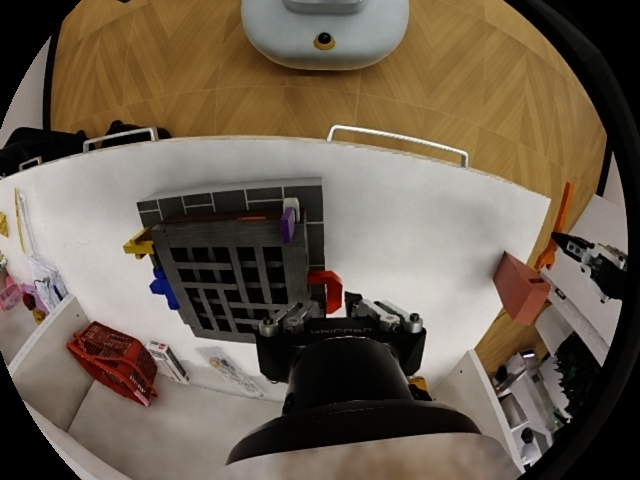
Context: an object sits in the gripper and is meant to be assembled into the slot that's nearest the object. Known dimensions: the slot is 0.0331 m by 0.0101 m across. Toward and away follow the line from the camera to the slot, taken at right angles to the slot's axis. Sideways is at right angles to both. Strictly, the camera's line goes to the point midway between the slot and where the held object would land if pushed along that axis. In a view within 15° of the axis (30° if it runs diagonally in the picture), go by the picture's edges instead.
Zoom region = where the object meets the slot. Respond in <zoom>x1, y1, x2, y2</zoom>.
<zoom>470, 170, 610, 310</zoom>
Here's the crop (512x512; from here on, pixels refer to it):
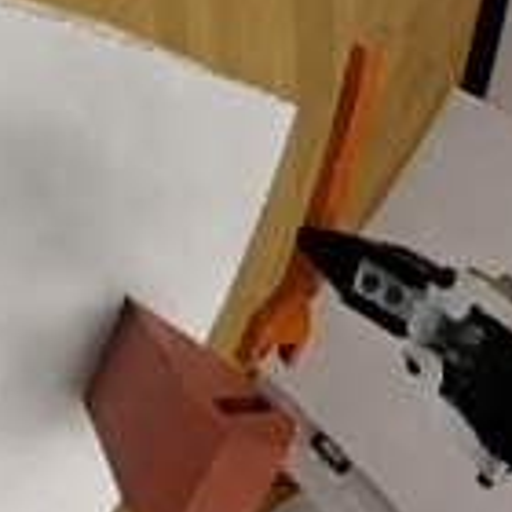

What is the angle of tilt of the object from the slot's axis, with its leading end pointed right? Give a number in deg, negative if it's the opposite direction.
1

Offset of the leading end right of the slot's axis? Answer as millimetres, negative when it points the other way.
0.2

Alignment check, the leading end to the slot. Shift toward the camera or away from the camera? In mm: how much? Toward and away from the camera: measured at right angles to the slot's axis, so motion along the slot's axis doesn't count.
Unclear from this view: somewhere between 5.0 mm toward and 10.0 mm away. A closer look or another angle would help.

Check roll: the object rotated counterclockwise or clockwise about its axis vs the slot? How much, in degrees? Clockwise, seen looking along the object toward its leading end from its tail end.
Clockwise, 5 degrees

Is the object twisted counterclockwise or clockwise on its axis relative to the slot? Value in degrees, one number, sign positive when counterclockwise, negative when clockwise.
-5
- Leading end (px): (264, 362)
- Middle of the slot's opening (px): (243, 405)
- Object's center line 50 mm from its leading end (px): (316, 232)
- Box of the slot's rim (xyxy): [210, 394, 274, 415]
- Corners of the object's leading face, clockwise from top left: (232, 356), (282, 356), (294, 368), (245, 369)
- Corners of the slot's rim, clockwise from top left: (210, 399), (258, 394), (274, 410), (226, 415)
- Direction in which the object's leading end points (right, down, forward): [0.00, 0.89, 0.46]
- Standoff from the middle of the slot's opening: 17.9 mm
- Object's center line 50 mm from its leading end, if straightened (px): (318, 232)
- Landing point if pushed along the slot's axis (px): (243, 405)
